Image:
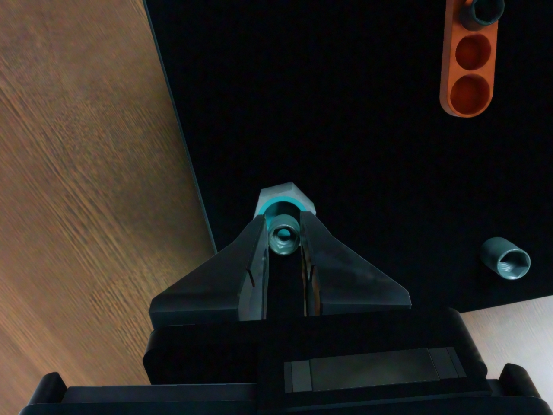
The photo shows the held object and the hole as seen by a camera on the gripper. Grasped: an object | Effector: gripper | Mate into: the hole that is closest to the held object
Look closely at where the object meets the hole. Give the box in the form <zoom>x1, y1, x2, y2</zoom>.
<zoom>230, 190, 340, 300</zoom>
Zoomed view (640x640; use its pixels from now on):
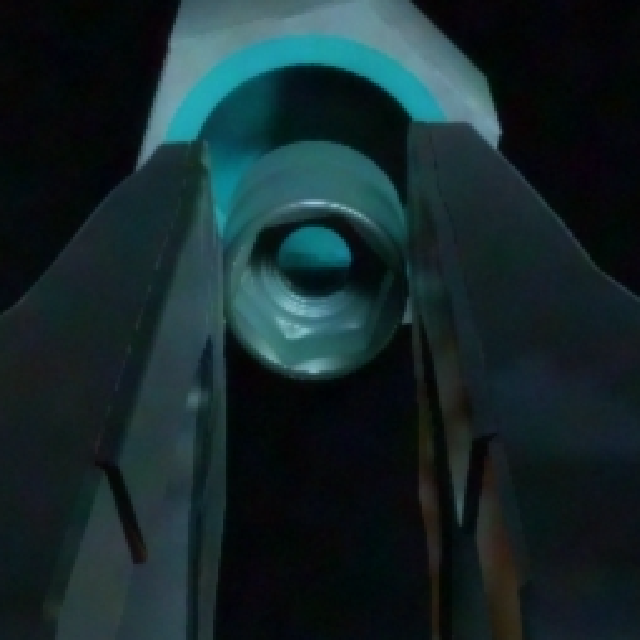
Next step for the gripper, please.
Swing the object's rear end 4° to the far side, pivoting on its leading end. Move the object 3.2 mm to the near side. Then slide it straight in.
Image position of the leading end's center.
[314, 227]
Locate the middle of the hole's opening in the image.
[309, 182]
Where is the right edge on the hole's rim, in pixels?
[431, 185]
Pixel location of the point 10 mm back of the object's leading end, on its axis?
[314, 259]
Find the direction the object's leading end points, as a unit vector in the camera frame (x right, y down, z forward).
[0.02, -0.19, 0.98]
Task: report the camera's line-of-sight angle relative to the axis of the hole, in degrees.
16
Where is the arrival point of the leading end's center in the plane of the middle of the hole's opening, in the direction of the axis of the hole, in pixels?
[314, 221]
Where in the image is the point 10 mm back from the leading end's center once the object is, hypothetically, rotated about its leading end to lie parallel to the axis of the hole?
[313, 267]
